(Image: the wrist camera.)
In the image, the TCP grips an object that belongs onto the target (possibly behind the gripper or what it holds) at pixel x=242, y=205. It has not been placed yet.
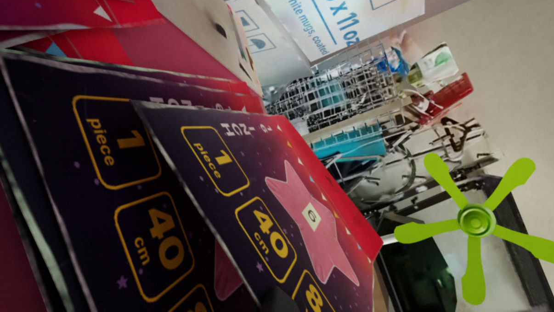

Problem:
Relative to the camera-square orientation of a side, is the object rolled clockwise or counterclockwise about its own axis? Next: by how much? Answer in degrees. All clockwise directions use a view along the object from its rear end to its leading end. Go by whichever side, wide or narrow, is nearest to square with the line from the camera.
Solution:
Counterclockwise, 6°
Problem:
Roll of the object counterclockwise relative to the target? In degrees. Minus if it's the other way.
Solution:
-1
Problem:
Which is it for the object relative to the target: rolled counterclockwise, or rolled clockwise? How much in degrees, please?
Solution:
Clockwise, 1°
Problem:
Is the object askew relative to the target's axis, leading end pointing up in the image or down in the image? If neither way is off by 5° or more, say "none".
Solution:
Down
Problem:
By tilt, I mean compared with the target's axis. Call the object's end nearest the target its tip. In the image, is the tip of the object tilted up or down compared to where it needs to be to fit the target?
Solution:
down
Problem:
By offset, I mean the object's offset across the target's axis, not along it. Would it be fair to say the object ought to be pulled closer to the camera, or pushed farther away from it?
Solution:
pulled
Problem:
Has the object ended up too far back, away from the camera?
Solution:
Yes
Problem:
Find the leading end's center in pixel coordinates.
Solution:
[300, 213]
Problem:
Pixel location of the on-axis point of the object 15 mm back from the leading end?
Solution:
[317, 202]
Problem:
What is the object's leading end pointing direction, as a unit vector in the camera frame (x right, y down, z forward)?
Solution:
[-0.80, 0.56, 0.23]
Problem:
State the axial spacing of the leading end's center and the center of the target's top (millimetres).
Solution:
30.9 mm
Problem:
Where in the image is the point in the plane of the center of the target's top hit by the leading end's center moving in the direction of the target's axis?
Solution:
[261, 225]
